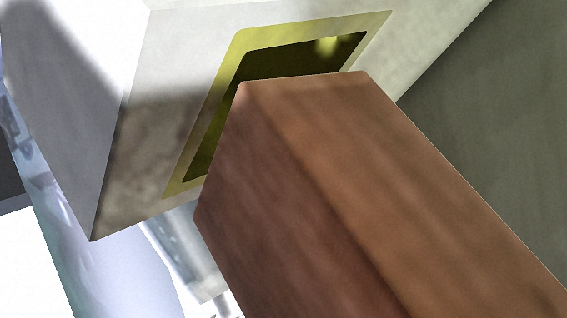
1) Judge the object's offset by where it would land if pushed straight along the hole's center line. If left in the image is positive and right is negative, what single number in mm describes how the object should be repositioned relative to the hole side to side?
-3.9 mm

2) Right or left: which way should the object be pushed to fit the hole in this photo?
It should be pushed to the right.

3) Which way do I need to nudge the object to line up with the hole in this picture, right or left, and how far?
Right, 3.9 mm

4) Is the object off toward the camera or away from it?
toward

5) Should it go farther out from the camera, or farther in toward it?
Farther out from the camera, 4.9 mm.

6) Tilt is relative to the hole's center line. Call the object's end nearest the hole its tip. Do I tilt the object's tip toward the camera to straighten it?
Yes.

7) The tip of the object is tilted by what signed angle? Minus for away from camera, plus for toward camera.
-11°

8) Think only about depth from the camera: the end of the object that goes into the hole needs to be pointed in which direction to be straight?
Toward the camera
